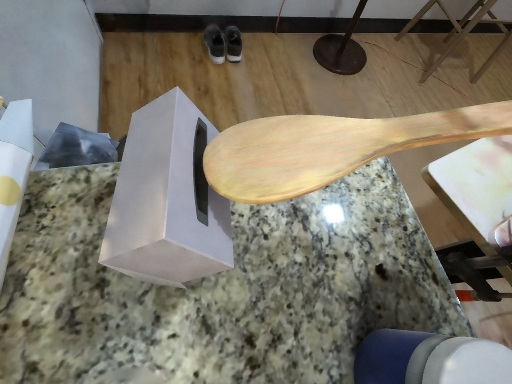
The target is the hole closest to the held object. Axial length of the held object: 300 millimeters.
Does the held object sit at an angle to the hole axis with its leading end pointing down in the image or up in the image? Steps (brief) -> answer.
Leading end at [203, 164]
50 mm back along its center line: [288, 152]
If it were straight, that would be at [282, 127]
The difference has a component of 26.2 px down in the image
At about 1.84 px/mm, that's 26.2 / 1.84 = 14.2 mm
Its rear end leans asin(14.2 / 50) = 16° that way, so its leading end points up in the image
Answer: Up
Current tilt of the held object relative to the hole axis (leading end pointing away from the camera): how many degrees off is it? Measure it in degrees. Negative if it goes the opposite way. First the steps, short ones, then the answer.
If it were straight, the held object would be seen about 62° from end-on
It's seen about 79° from end-on
Its rear end leans 79 - 62 = 17° away from the camera, so its leading end points towards the camera
Answer: -17
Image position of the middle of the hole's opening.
[200, 163]
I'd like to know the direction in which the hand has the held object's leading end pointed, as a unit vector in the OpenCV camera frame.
[-0.99, 0.14, 0.00]
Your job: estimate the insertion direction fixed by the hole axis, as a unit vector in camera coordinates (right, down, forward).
[-0.88, 0.34, 0.33]
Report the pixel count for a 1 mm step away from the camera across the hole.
0.8
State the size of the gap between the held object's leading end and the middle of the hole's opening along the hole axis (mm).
2.1 mm
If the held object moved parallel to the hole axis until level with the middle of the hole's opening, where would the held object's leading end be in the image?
[200, 165]
